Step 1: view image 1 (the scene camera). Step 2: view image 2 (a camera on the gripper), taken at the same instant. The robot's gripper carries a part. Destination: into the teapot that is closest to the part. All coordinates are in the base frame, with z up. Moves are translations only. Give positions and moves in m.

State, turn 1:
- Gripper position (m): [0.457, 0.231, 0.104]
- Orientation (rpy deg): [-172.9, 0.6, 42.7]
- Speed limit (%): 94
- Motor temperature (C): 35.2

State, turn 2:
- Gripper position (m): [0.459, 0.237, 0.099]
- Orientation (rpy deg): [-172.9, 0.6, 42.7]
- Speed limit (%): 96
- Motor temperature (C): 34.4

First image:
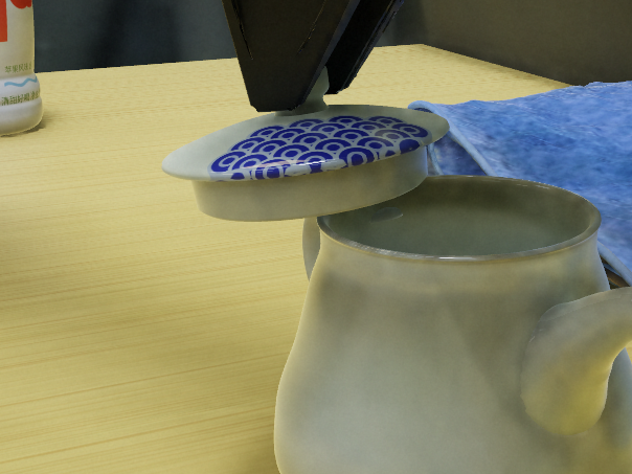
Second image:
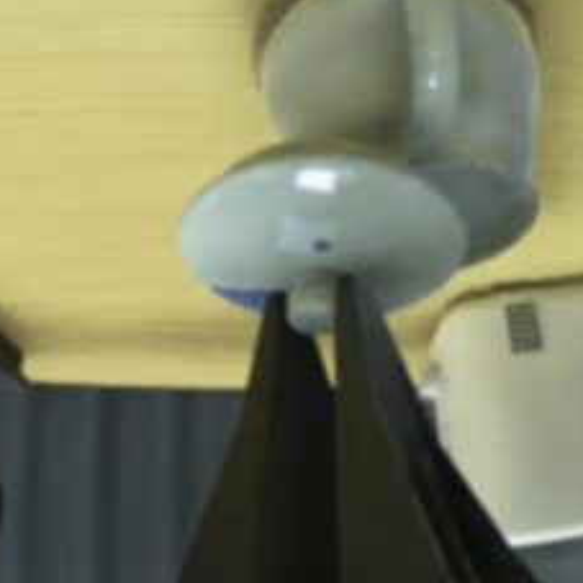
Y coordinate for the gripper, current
0.237 m
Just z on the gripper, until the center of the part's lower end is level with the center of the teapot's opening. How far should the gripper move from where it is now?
[0.000, 0.000, -0.005]
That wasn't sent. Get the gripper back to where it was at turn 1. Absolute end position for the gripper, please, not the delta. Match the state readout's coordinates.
[0.457, 0.231, 0.104]
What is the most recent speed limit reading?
96%
